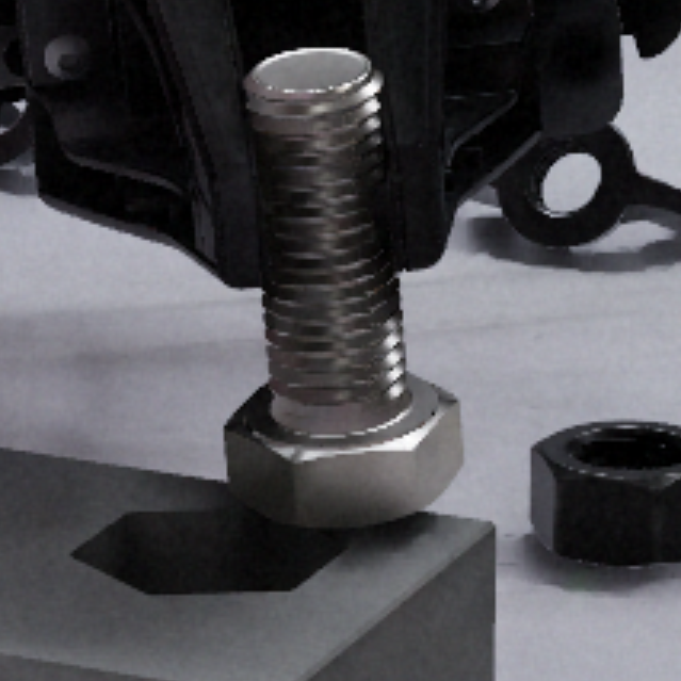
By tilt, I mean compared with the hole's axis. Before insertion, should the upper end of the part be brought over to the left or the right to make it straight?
right
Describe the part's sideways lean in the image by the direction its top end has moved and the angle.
Left, 4.7°
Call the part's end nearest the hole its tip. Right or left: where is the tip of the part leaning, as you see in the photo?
right
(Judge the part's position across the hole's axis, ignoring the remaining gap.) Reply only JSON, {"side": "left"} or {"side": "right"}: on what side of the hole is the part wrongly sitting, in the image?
{"side": "right"}
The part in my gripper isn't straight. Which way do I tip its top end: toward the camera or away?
Away from the camera.
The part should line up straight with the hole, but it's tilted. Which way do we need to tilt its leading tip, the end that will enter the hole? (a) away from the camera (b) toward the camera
b
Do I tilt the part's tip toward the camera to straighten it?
Yes.
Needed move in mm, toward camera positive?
14.2 mm
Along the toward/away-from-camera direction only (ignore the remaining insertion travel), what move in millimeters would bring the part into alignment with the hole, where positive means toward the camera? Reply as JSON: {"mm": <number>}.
{"mm": 14.2}
